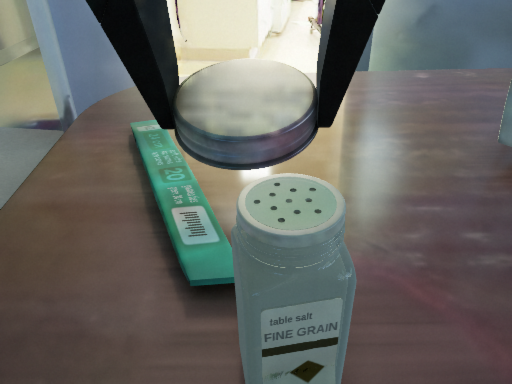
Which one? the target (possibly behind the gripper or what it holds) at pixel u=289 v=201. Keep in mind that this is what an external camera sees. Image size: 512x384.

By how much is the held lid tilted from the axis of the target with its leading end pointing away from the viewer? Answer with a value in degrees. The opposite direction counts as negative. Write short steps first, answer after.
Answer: If it were straight, the held lid would be seen about 65° from end-on
It's seen about 53° from end-on
Its tail end leans 65 - 53 = 12° toward the viewer, so its leading end points away from the viewer
Final answer: +12

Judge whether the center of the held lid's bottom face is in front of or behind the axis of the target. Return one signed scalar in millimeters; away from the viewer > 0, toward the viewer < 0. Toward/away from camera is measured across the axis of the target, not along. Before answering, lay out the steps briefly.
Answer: Leading end at [246, 122], target at [289, 201]
Gap along the axis ≈ 31.9 mm
Pushed straight on, it lands at [249, 205]
Its miss has a component of 4.5 px toward the viewer
Scale that way ≈ 1.63 px/mm
Offset = 4.5 / 1.63 = 2.8 mm
Final answer: -2.8

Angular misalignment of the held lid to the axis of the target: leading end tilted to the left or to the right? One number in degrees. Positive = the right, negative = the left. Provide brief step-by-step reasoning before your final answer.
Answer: Leading end at [246, 122]
10 mm back along its center line: [244, 95]
If it were straight, that would be at [245, 91]
The difference has a component of 0.4 px to the left
At about 3.36 px/mm, that's 0.4 / 3.36 = 0.1 mm
Its tail end leans asin(0.1 / 10) = 1° that way, so its leading end points to the right
Final answer: +1
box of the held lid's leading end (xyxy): [175, 83, 318, 171]
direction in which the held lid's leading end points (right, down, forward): [0.04, 0.70, 0.72]
